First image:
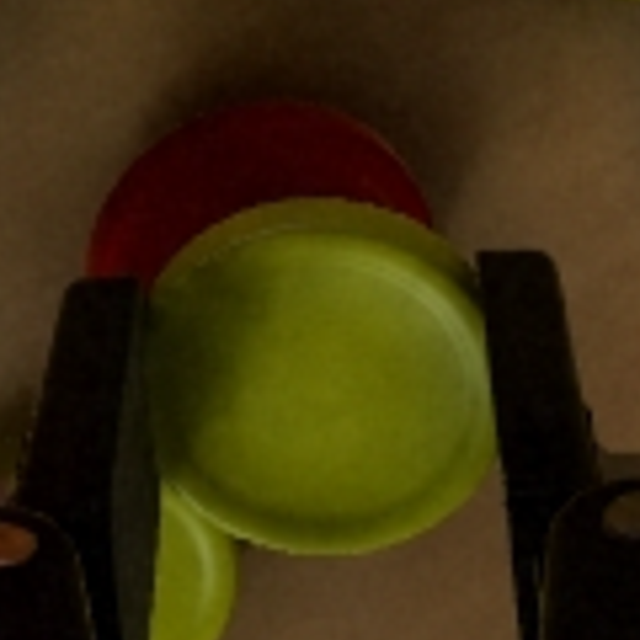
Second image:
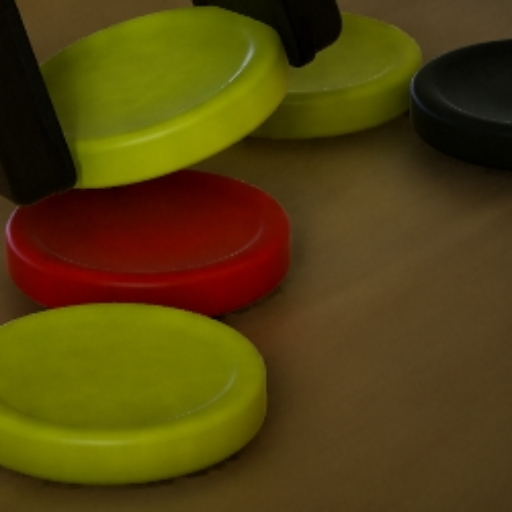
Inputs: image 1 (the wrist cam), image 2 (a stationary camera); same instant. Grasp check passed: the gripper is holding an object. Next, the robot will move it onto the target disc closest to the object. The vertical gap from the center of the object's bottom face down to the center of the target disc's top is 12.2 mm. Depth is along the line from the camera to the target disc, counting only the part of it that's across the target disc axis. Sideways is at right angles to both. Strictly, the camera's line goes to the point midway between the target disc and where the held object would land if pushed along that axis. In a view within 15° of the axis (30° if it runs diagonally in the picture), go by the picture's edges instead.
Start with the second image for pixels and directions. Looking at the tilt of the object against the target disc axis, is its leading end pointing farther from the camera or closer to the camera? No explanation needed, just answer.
farther
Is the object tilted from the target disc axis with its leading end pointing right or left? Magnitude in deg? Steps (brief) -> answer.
Leading end at [153, 117]
10 mm back along its center line: [126, 38]
If it were straight, that would be at [151, 32]
The difference has a component of 25.2 px left
At about 9.2 px/mm, that's 25.2 / 9.2 = 2.7 mm
Its tail end leans asin(2.7 / 10) = 16° that way, so its leading end points right
Answer: 16° right
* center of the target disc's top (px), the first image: [269, 283]
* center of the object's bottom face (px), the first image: [319, 361]
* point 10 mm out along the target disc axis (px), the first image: [301, 345]
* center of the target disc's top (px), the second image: [147, 220]
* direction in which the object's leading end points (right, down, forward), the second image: [0.32, 0.86, 0.39]
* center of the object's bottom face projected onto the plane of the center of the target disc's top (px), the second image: [156, 219]
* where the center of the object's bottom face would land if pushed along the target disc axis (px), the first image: [280, 284]
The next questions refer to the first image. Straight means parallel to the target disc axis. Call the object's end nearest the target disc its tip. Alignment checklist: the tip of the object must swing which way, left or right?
left
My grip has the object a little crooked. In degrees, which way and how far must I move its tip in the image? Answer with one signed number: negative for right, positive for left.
13°
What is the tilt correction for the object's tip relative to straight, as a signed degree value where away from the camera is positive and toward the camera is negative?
-10°
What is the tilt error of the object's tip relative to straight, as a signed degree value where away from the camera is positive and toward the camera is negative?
+10°
